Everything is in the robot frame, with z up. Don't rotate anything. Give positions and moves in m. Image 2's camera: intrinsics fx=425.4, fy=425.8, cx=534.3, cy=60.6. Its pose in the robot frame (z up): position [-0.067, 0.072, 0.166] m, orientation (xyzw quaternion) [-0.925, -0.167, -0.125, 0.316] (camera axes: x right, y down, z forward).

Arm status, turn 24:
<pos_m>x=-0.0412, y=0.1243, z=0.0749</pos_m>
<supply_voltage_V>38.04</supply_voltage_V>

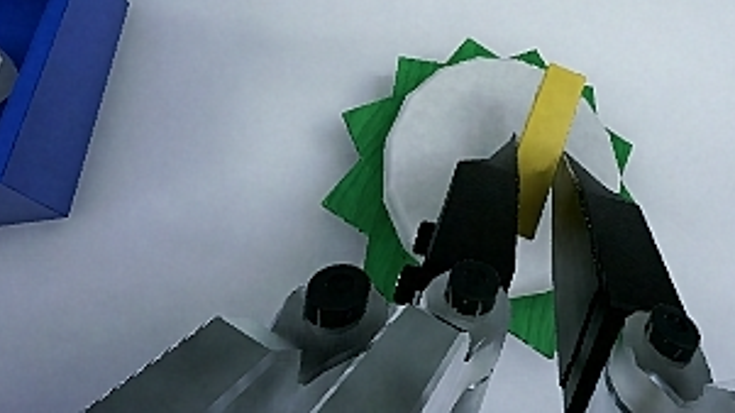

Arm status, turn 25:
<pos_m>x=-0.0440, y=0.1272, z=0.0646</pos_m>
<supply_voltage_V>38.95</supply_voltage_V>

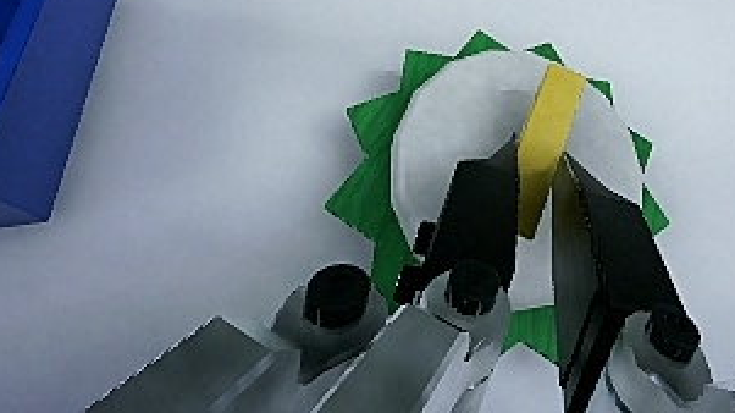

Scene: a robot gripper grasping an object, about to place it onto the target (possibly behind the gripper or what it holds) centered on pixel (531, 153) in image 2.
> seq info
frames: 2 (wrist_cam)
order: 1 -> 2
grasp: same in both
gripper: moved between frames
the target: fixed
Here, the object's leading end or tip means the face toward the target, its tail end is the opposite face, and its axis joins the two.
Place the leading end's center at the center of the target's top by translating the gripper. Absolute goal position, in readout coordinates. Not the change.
x=-0.0429, y=0.1307, z=0.0562
